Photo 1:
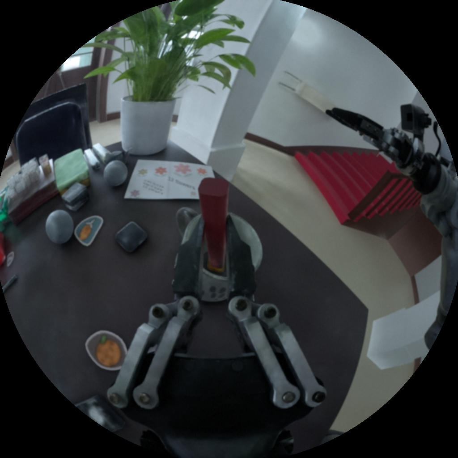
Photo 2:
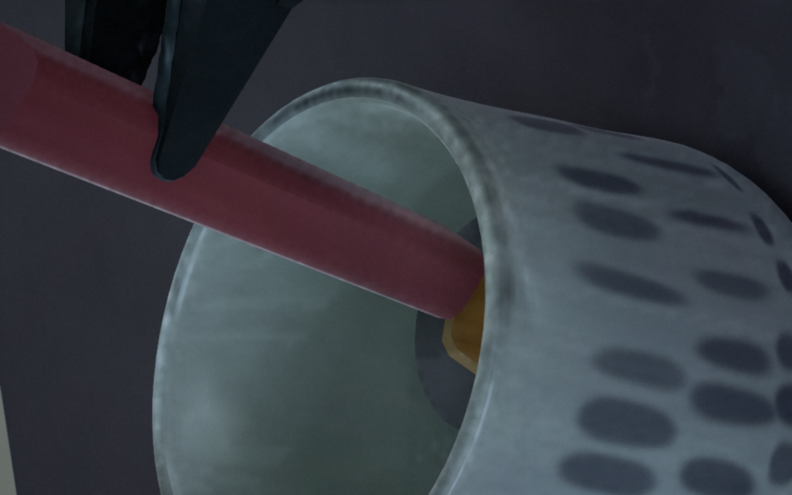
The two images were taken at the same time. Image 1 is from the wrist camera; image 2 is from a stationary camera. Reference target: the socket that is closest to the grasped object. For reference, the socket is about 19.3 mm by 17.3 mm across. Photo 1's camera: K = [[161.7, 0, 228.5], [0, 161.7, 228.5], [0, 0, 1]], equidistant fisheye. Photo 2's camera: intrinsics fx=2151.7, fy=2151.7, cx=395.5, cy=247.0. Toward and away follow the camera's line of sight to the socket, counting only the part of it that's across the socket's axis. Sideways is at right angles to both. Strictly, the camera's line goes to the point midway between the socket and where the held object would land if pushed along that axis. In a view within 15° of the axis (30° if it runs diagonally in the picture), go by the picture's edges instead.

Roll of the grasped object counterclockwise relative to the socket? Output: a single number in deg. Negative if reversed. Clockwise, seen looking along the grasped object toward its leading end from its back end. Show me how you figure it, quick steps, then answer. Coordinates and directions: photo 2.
Across its leading end, its midline runs from [420, 304] to [462, 237]
Matched to the socket, that would run from [422, 306] to [460, 236]
So it's rolled about 5° clockwise
Final answer: -5
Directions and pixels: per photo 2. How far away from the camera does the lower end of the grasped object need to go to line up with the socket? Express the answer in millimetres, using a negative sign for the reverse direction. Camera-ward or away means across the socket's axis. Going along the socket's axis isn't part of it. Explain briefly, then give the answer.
Photo 2: leading end at [441, 271], socket at [490, 318]
Photo 1: leading end at [217, 262], socket at [216, 264]
Let g be the gap along the axis, d the offset away from photo 2's camera, and s the offset downward in photo 2
s ≈ -6.1 mm
In photo 2 it looks 10.8 mm out along the axis: 0.75 g + 0.67 d + 0.01 s = 10.8
In photo 1 it looks -0.1 mm across the axis (right is positive): 0.83 d - 0.56 s = -0.1
Solving: g = 18.3 mm, d = -4.2 mm
Final answer: 4.2
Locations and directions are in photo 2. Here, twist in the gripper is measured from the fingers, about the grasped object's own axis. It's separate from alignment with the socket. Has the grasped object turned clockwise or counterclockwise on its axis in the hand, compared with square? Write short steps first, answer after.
Across its leading end, its midline runs from [420, 304] to [462, 237]
Square in the fingers, that would run from [426, 308] to [456, 234]
So it's rolled about 12° clockwise
Final answer: clockwise
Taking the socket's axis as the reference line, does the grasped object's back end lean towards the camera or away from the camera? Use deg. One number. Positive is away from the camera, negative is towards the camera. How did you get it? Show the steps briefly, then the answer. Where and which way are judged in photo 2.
Leading end at [441, 271]
50 mm back along its center line: [284, 205]
If it were straight, that would be at [219, 210]
The difference has a component of 50.2 px towards the camera
At about 3.49 px/mm, that's 50.2 / 3.49 = 14.4 mm
Its back end leans asin(14.4 / 50) = 17° that way, so its leading end points away from the camera
Final answer: -17
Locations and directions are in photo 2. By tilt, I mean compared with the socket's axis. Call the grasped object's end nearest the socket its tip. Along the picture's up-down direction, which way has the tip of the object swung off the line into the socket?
Downward
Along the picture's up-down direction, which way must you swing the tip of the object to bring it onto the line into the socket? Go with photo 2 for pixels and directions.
Upward
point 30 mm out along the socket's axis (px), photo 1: [222, 253]
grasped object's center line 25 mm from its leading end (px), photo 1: [216, 254]
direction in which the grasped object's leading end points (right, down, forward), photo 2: [0.52, 0.22, 0.82]
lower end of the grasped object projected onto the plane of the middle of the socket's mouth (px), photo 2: [514, 291]
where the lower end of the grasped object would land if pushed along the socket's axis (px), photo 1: [213, 268]
